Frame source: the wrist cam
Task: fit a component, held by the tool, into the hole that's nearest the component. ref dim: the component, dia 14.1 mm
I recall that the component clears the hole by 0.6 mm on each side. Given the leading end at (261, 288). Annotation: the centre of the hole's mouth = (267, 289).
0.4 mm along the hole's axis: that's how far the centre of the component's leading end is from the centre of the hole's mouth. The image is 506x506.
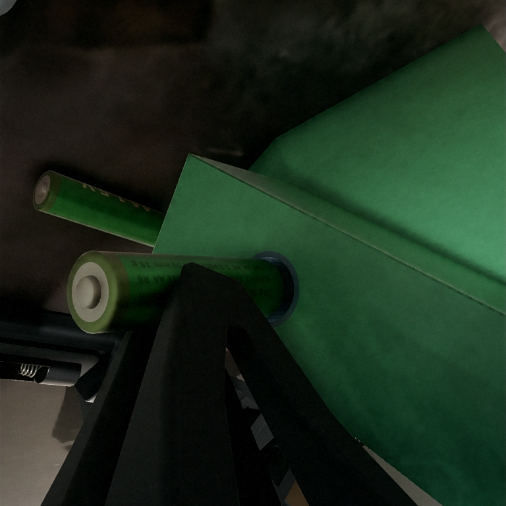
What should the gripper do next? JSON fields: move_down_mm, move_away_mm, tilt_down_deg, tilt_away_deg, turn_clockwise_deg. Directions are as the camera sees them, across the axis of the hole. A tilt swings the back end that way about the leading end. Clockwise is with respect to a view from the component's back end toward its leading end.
{"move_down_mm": 0.1, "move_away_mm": -1.6, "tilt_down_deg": -2, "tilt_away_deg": 1, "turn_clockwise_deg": 0}
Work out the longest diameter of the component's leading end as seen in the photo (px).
59 px
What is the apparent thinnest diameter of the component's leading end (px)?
47 px
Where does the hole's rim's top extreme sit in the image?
(268, 256)
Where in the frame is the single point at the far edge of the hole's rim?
(242, 288)
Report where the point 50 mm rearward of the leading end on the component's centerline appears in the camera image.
(83, 292)
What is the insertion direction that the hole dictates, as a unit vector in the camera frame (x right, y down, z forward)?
[0.62, 0.07, 0.78]
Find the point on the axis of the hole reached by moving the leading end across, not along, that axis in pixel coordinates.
(266, 289)
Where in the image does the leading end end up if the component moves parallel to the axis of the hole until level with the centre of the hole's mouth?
(262, 288)
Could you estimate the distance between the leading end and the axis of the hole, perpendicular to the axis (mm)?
1.6 mm
